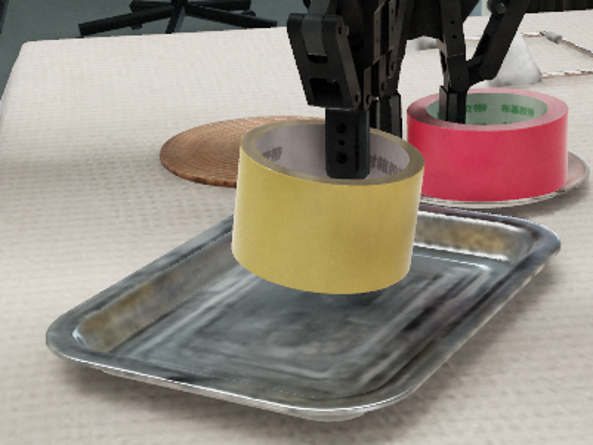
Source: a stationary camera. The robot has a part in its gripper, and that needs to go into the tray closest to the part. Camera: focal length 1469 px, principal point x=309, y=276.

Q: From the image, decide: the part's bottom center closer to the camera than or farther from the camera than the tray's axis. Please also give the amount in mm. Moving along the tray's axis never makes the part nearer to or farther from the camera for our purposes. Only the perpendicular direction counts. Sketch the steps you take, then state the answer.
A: Bottom at x=320, y=254, tray at x=319, y=280
Gap along the axis ≈ 13.0 mm
Pushed straight in, it lands at x=321, y=278
Its miss has a component of 2.2 px farther from the camera
Scale that way ≈ 0.73 px/mm
Offset = 2.2 / 0.73 = 3.0 mm
=> 3.0 mm farther
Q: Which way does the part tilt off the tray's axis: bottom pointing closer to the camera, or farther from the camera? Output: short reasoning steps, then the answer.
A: If it were straight, the part would be seen about 69° from end-on
It's seen about 66° from end-on
Its back end leans 69 - 66 = 3° closer to the camera, so its bottom points farther from the camera
=> Farther
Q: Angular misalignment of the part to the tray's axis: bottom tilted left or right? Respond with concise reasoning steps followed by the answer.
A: Bottom at x=320, y=254
50 mm back along its center line: x=331, y=162
If it were straight, that would be at x=318, y=160
The difference has a component of 13.1 px right
At about 2.02 px/mm, that's 13.1 / 2.02 = 6.5 mm
Its back end leans asin(6.5 / 50) = 7° that way, so its bottom points left
=> Left
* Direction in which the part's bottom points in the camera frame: [-0.10, 0.90, 0.42]
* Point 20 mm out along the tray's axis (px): x=318, y=243
